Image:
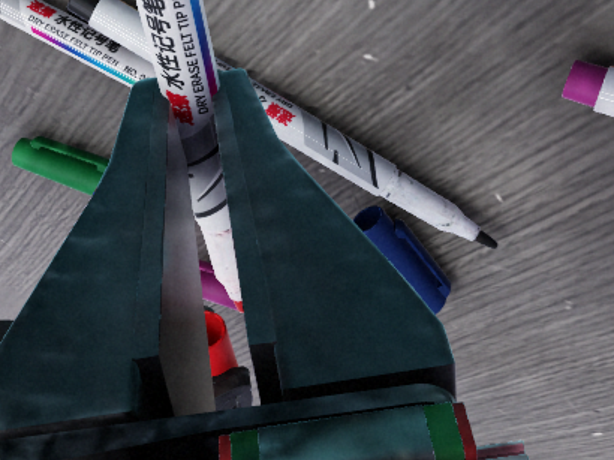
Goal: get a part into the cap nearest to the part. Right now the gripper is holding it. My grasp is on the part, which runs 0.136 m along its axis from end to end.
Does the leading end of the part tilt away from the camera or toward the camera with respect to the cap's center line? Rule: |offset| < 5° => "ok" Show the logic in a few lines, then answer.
If it were straight, the part would be seen about 34° from end-on
It's seen about 34° from end-on
Its rear end leans 34 - 34 = 0°
Answer: ok
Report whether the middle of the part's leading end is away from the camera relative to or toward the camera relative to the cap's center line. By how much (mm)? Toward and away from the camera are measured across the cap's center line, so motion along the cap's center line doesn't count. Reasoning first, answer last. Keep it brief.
Leading end at (243, 310), cap at (202, 330)
Gap along the axis ≈ 1.3 mm
Pushed straight in, it lands at (244, 314)
Its miss has a component of 4.6 px away from the camera
Scale that way ≈ 3.76 px/mm
Offset = 4.6 / 3.76 = 1.2 mm
Answer: 1.2 mm away
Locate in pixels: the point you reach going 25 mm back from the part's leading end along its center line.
(227, 244)
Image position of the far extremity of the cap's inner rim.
(197, 313)
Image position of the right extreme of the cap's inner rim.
(221, 324)
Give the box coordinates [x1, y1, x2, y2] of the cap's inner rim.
[182, 312, 222, 347]
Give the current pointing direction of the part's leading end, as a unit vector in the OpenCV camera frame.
[0.16, 0.59, 0.79]
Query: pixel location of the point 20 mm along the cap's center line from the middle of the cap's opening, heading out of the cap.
(186, 278)
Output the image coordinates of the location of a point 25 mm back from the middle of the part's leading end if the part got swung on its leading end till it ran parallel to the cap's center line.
(227, 244)
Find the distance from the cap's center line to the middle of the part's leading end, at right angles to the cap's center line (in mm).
10.0
